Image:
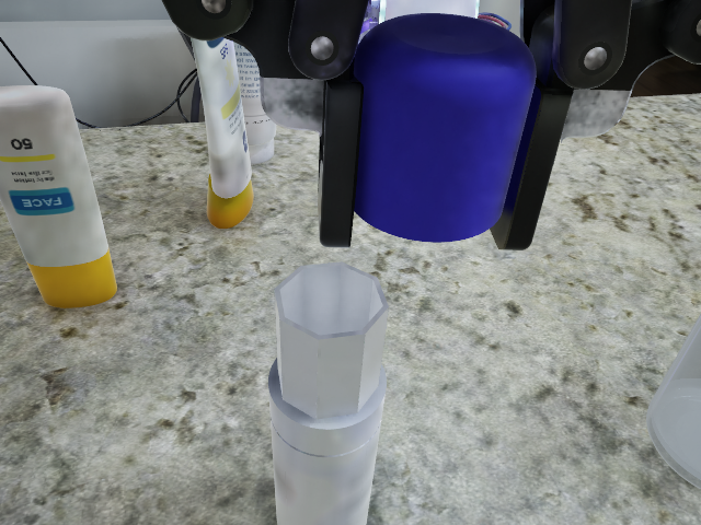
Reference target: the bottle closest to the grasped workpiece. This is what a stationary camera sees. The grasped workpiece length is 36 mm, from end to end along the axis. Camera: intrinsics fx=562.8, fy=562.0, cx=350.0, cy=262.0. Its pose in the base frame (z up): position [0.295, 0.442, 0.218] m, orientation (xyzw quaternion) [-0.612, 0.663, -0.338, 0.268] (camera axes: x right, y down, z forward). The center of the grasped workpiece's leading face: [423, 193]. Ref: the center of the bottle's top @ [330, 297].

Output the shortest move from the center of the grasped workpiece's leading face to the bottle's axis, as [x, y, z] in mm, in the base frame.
[0.4, 20.3, 0.0]
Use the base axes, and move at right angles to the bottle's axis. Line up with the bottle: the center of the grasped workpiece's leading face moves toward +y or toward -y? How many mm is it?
20.3 mm +y
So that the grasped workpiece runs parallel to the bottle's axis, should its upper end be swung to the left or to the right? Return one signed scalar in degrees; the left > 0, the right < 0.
-1
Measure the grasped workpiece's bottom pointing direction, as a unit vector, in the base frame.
[0.03, -0.02, -1.00]
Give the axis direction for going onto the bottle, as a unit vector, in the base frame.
[0.00, 0.00, -1.00]
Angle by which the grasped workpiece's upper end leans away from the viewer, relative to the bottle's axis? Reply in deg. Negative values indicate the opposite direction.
-2
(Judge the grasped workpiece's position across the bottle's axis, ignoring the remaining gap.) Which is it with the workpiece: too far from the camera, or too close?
Too far from the camera, 3.7 mm.
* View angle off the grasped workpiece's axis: 57°
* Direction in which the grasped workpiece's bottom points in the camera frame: [-0.05, 0.76, 0.65]
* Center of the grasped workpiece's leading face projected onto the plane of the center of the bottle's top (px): [406, 296]
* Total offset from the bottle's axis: 20.3 mm
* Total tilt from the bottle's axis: 2°
